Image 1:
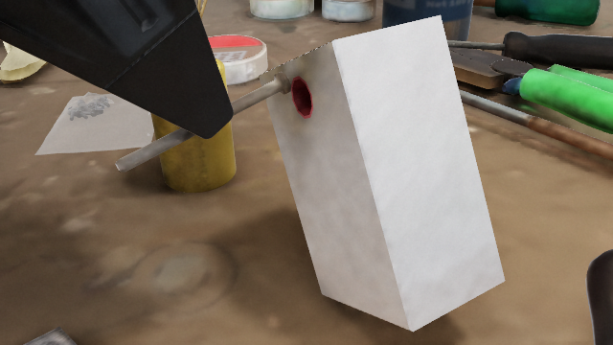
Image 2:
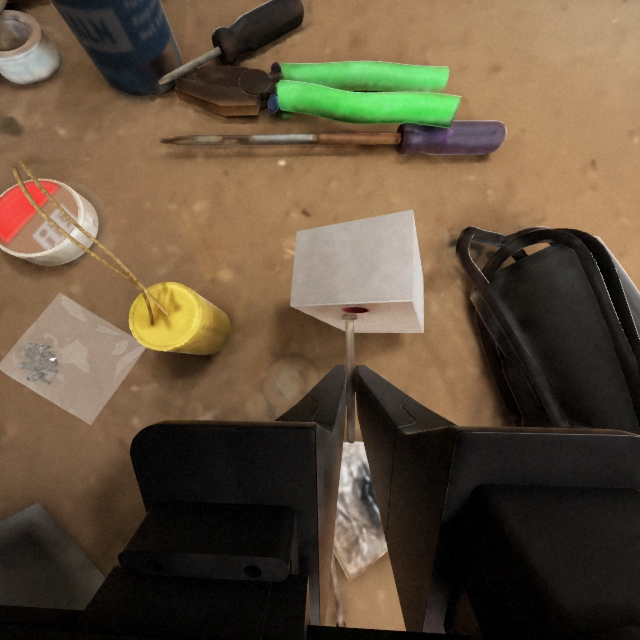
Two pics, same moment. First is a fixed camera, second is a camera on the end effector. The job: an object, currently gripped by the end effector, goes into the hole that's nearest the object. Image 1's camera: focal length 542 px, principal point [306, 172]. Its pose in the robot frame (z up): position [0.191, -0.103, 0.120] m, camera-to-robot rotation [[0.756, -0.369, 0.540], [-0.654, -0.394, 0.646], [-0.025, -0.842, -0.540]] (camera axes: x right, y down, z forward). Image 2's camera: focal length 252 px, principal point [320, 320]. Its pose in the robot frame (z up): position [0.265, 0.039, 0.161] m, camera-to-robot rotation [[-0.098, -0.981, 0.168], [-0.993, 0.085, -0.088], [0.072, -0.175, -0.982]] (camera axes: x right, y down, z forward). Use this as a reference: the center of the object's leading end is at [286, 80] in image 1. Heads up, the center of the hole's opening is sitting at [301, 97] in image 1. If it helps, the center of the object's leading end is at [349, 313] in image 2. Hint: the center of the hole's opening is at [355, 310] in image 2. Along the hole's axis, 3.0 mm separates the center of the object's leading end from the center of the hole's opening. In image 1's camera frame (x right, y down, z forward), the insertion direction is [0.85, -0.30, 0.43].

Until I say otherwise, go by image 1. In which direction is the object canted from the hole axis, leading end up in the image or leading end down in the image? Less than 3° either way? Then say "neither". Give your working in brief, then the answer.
Leading end at [286, 80]
50 mm back along its center line: [136, 158]
If it were straight, that would be at [121, 124]
The difference has a component of 37.0 px down in the image
At about 3.84 px/mm, that's 37.0 / 3.84 = 9.6 mm
Its tail end leans asin(9.6 / 50) = 11° that way, so its leading end points up in the image
So: up

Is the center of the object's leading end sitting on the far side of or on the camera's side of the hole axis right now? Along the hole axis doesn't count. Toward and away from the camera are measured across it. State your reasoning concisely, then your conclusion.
Image 1: leading end at [286, 80], hole at [301, 97]
Image 2: leading end at [349, 313], hole at [355, 310]
Let g be the gap along the axis, d the offset away from image 1's camera, and s the offset downward in image 1
s ≈ -6.0 mm
In image 1 it looks 3.0 mm out along the axis: 0.89 g + 0.46 d + 0.01 s = 3.0
In image 2 it looks -2.5 mm across the axis (right is positive): -0.96 d + 0.27 s = -2.5
Solving: g = 3.0 mm, d = 0.9 mm
So: far side

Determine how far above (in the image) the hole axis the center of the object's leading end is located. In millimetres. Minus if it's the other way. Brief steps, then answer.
Leading end at [286, 80], hole at [301, 97]
Gap along the axis ≈ 3.0 mm
Pushed straight in, it lands at [295, 78]
Its miss has a component of 20.1 px up in the image
Scale that way ≈ 3.33 px/mm
Offset = 20.1 / 3.33 = 6.0 mm
So: 6.0
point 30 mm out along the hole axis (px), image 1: [210, 123]
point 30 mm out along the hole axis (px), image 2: [352, 377]
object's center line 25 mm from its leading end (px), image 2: [350, 371]
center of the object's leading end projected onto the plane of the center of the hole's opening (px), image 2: [349, 307]

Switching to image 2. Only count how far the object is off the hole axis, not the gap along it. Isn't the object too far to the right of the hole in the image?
No

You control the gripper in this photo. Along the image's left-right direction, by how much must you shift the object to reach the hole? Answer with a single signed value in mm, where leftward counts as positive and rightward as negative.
-2.6 mm
